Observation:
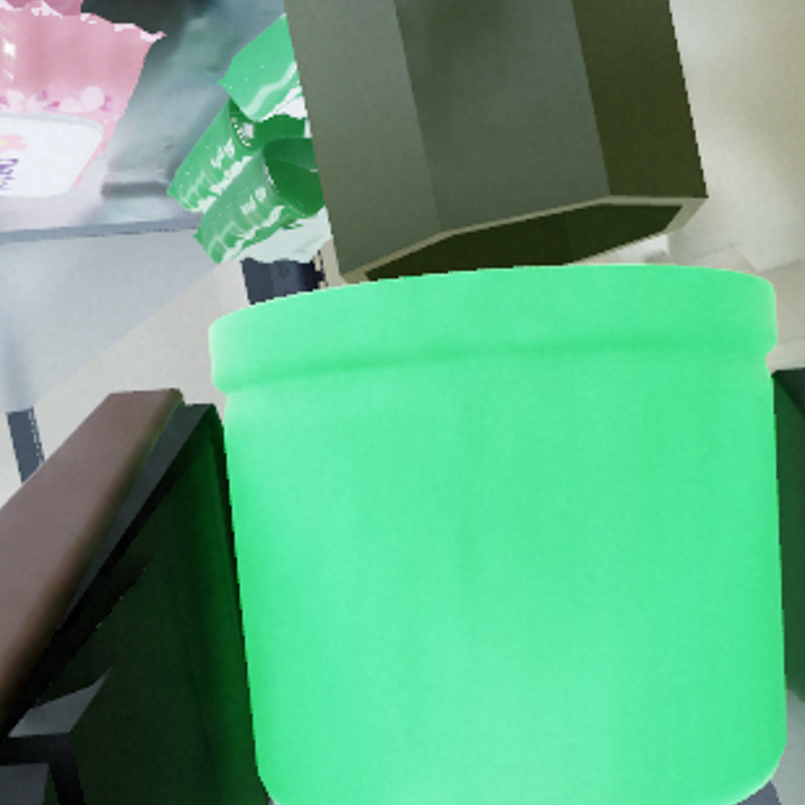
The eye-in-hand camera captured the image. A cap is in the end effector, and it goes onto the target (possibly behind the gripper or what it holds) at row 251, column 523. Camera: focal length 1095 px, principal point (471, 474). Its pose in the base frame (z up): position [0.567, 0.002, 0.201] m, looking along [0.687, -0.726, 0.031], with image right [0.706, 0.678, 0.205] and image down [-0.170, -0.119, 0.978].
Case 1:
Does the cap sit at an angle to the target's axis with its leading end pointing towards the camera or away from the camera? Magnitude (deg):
away, 1°
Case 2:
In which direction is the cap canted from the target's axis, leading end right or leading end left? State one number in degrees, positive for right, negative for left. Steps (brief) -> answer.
Leading end at (489, 314)
20 mm back along its center line: (515, 675)
If it were straight, that would be at (563, 667)
The difference has a component of 48.3 px left
At about 18.0 px/mm, that's 48.3 / 18.0 = 2.7 mm
Its rear end leans asin(2.7 / 20) = 8° that way, so its leading end points right
So: +8
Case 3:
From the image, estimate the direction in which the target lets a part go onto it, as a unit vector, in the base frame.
[0.00, 0.00, -1.00]
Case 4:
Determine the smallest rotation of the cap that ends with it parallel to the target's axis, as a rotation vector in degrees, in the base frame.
[-5, 6, 0]
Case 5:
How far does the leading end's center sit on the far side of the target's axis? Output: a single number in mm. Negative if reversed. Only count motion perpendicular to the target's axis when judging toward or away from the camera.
-12.4
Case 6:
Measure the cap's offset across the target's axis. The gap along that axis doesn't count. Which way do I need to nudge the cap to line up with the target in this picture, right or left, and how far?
Right, 2.7 mm
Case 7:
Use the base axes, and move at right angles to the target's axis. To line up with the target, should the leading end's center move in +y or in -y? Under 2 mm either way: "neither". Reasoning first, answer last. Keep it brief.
Move right ≈ 2.7 mm, along [0.68, 0.74, 0.00]
Move away from the camera ≈ 12.4 mm, along [0.74, -0.68, 0.00]
y: 2.7 × 0.74 + 12.4 × -0.68 = -6.4 mm
So: -y
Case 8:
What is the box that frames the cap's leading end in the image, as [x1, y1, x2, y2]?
[208, 262, 773, 347]
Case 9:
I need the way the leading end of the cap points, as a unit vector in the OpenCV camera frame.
[-0.07, -1.00, -0.02]
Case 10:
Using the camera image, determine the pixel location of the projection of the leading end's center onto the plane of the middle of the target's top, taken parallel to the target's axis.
(471, 226)
